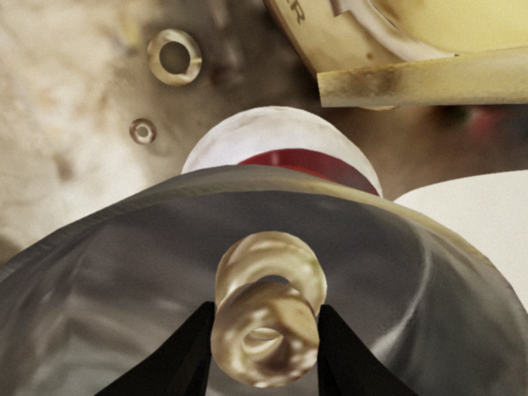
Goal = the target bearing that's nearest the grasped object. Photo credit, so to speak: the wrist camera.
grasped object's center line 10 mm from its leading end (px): (264, 346)
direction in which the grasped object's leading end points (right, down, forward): [0.04, -0.34, 0.94]
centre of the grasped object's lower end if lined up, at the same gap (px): (275, 309)
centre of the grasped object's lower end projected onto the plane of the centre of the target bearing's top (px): (263, 308)
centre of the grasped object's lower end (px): (265, 324)
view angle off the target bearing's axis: 36°
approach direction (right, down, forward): [-0.10, -0.34, 0.93]
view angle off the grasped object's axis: 40°
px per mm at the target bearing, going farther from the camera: 2.4
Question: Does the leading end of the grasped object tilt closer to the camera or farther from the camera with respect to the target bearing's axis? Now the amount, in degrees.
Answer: 1° farther
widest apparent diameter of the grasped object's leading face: 100 px
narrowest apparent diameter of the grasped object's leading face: 82 px
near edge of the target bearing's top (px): (263, 244)
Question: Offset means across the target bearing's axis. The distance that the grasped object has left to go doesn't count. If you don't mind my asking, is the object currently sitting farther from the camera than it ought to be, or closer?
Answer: farther
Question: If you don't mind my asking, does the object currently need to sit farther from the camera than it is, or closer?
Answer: closer
